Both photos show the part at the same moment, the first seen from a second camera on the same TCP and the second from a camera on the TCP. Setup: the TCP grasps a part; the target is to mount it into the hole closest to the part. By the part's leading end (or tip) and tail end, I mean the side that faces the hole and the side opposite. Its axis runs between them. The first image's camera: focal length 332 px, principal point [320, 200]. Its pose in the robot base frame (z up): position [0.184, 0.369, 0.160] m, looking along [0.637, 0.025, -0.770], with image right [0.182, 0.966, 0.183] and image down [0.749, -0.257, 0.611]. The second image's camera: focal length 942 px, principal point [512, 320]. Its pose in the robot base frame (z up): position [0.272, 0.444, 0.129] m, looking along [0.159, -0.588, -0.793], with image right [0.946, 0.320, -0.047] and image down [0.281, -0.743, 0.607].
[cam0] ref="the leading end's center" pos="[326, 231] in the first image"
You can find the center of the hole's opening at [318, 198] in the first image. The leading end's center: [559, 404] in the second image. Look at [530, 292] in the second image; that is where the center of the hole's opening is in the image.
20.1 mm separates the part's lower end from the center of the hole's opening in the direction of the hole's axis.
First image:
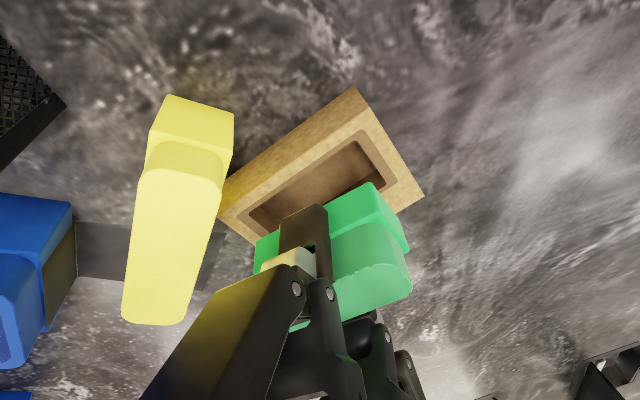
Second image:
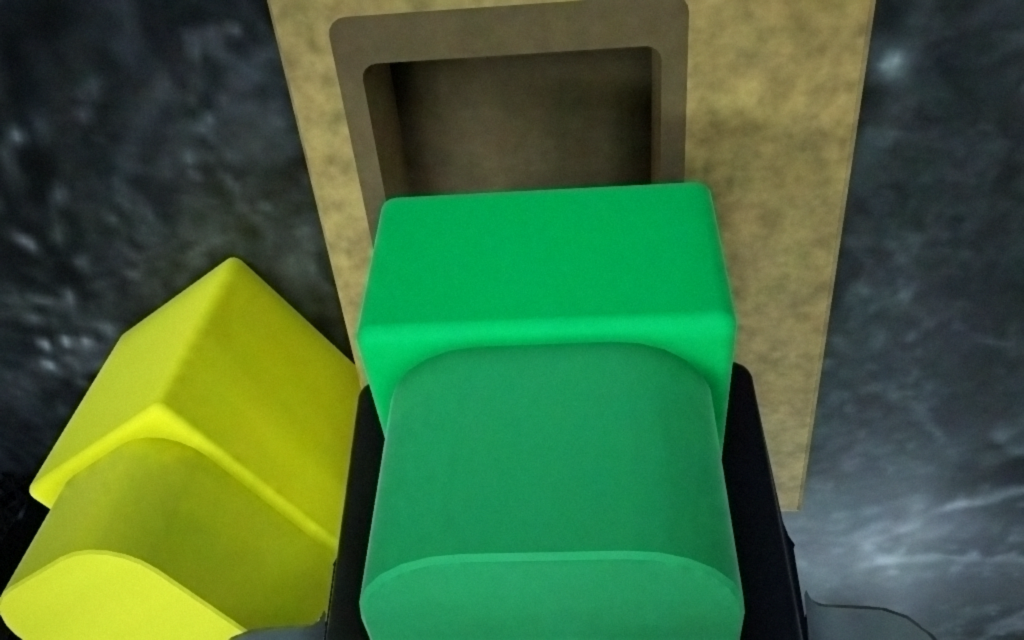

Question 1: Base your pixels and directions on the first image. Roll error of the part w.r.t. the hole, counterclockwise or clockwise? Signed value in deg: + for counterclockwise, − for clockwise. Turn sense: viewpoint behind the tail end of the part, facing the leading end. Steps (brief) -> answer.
Across its leading end, its midline runs from [274, 257] to [386, 202]
Matched to the hole, that would run from [274, 257] to [386, 201]
So it's rolled about 0°
So: 0

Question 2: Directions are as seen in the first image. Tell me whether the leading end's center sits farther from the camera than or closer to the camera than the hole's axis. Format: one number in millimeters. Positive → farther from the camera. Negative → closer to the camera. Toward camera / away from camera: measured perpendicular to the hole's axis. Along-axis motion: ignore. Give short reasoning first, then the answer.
The first image: leading end at [326, 231], hole at [318, 198]
The second image: leading end at [559, 404], hole at [530, 292]
Let g be the gap along the axis, d the offset away from the first image's camera, and s the offset to the right in the first image
s ≈ -0.5 mm
In the first image it looks 16.2 mm out along the axis: 0.63 g + 0.77 d = 16.2
In the second image it looks 4.2 mm across the axis (right is positive): 0.97 d + 0.26 s = 4.2
Solving: g = 20.3 mm, d = 4.5 mm
So: 4.5

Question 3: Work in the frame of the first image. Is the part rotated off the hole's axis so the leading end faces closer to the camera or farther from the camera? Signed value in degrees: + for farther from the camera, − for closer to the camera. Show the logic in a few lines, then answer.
If it were straight, the part would be seen about 45° from end-on
It's seen about 49° from end-on
Its tail end leans 49 - 45 = 4° farther from the camera, so its leading end points closer to the camera
So: -4

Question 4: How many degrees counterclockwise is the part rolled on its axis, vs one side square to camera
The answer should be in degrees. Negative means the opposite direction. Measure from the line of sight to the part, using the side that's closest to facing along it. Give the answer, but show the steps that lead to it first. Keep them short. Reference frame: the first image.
Across its leading end, its midline runs from [274, 257] to [386, 202]
Square to the camera, that would run from [261, 239] to [392, 223]
So it's rolled about 28° counterclockwise
So: 28

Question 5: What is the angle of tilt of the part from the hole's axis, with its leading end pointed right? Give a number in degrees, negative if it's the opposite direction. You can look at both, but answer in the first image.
7

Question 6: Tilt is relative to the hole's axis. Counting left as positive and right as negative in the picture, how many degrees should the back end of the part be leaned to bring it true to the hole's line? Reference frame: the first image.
-7°
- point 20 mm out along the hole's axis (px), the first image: [325, 224]
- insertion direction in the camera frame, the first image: [-0.18, -0.61, 0.77]
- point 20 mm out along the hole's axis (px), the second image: [524, 391]
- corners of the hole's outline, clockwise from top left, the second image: [360, 64], [661, 45], [657, 462], [437, 467]
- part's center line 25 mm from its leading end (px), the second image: [561, 597]
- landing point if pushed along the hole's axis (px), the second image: [560, 303]
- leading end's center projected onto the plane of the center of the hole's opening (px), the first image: [319, 205]
